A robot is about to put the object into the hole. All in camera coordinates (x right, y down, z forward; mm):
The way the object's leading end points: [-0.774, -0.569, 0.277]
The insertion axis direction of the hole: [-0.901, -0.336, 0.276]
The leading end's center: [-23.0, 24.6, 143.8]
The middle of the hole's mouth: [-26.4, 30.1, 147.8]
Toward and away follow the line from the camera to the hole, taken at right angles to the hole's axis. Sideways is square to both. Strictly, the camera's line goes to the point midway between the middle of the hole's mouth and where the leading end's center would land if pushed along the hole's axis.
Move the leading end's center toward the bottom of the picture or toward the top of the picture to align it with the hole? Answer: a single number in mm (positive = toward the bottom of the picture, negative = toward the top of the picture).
+5.3

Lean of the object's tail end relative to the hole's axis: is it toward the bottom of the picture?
Yes

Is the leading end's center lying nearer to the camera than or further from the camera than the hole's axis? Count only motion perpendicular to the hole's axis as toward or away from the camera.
Nearer
